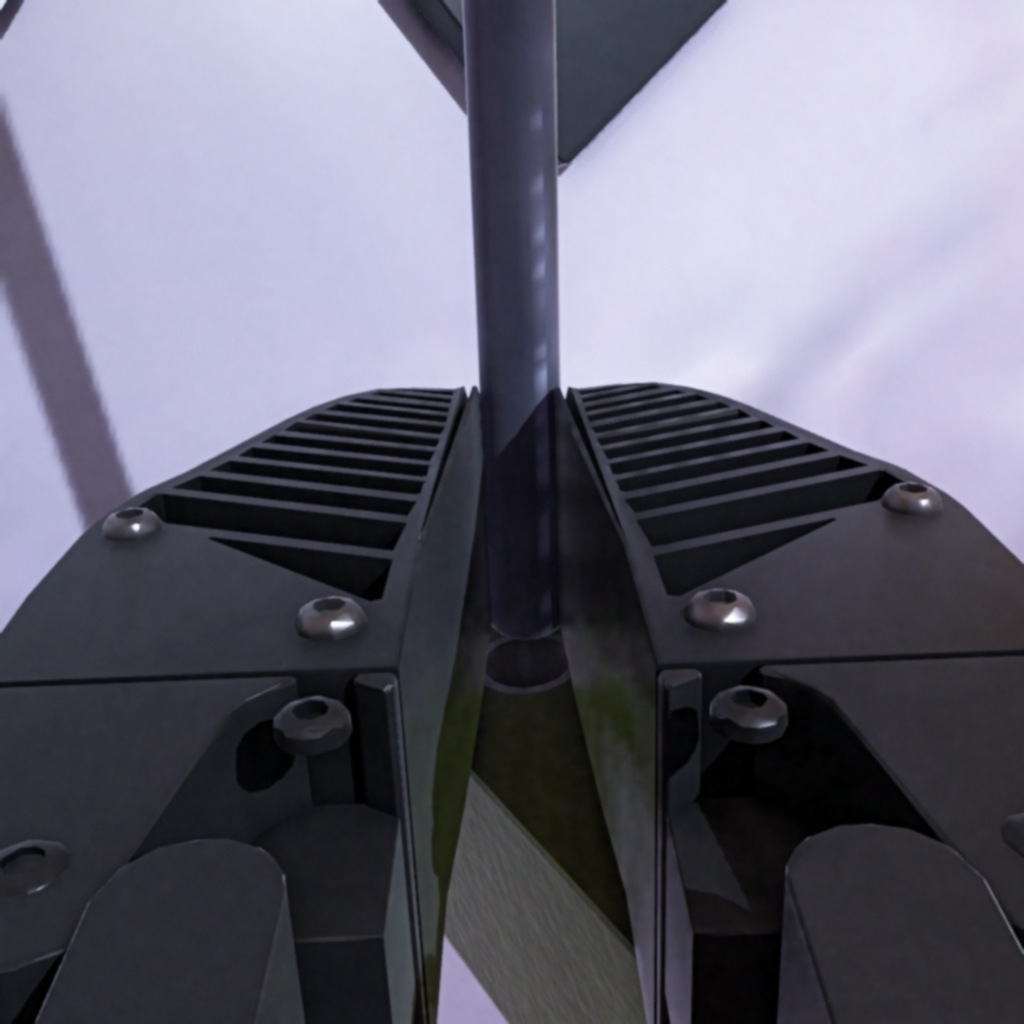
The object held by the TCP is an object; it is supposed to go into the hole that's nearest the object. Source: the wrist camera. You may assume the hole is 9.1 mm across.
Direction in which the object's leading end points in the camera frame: [0.03, 0.91, 0.41]
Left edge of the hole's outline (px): (483, 666)
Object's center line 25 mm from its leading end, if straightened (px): (500, 410)
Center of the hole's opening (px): (527, 661)
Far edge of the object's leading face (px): (524, 606)
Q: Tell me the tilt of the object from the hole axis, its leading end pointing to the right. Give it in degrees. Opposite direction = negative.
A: -5
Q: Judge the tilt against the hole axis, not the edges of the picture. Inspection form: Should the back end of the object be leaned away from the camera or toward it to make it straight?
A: The back end should be leaned 3° toward the camera.
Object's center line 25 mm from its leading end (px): (520, 404)
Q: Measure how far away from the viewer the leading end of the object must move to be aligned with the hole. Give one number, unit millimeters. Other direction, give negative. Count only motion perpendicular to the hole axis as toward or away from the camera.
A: -4
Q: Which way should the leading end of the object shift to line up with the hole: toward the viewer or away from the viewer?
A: Toward
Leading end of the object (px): (526, 624)
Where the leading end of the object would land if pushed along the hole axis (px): (528, 637)
